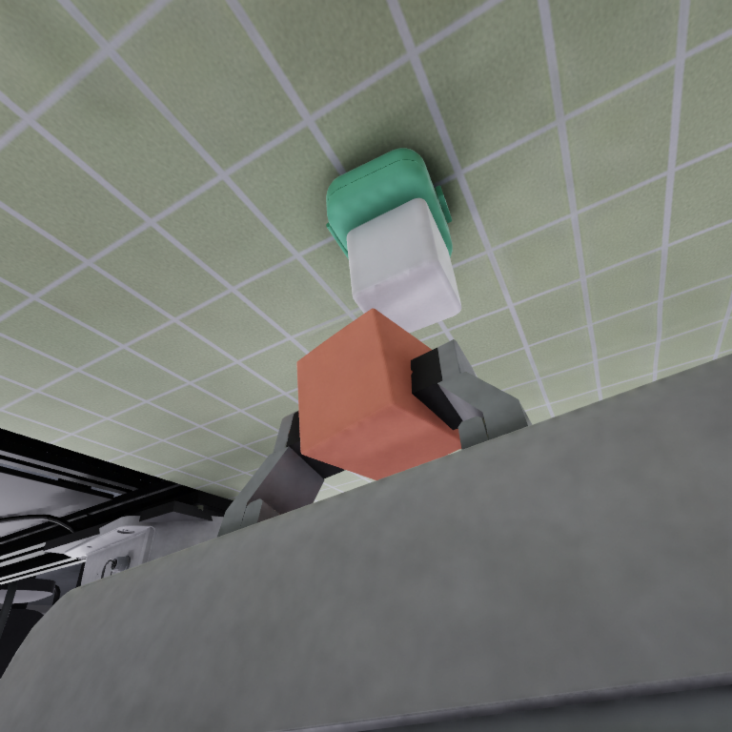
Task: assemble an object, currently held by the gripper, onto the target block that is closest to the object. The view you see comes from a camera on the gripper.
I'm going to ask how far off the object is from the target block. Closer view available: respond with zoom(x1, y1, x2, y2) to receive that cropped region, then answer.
zoom(190, 230, 530, 570)
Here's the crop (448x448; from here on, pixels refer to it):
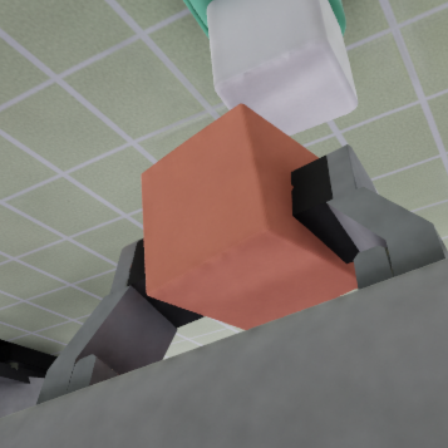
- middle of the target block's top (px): (287,99)
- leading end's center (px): (237,170)
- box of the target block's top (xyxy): [206, 36, 362, 150]
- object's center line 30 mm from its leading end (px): (252,275)
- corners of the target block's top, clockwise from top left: (206,88), (325,36), (362,110), (258,150)
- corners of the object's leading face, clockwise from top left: (139,175), (240,98), (333,165), (235,224)
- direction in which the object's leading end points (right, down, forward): [-0.10, -0.78, 0.62]
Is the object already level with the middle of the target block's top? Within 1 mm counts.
no
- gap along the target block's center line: 22.5 mm
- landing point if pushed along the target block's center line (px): (229,103)
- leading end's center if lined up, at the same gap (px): (300,165)
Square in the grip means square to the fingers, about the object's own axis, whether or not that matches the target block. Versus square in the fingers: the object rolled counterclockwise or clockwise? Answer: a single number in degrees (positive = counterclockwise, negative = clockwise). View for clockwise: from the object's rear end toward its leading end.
11.7
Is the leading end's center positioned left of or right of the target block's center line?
left
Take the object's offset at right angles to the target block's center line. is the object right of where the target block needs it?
no
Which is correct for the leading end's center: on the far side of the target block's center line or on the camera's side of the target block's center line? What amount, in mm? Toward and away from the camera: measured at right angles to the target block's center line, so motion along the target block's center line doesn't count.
camera's side, 2.6 mm
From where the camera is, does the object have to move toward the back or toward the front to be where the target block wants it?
back
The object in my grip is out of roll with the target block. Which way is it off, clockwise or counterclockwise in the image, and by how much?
Counterclockwise, by 15.8°.
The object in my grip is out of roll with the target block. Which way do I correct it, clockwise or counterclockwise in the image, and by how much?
Clockwise, by 15.8°.
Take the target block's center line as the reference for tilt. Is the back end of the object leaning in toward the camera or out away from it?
toward
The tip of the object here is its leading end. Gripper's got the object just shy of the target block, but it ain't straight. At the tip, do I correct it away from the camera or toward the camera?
Toward
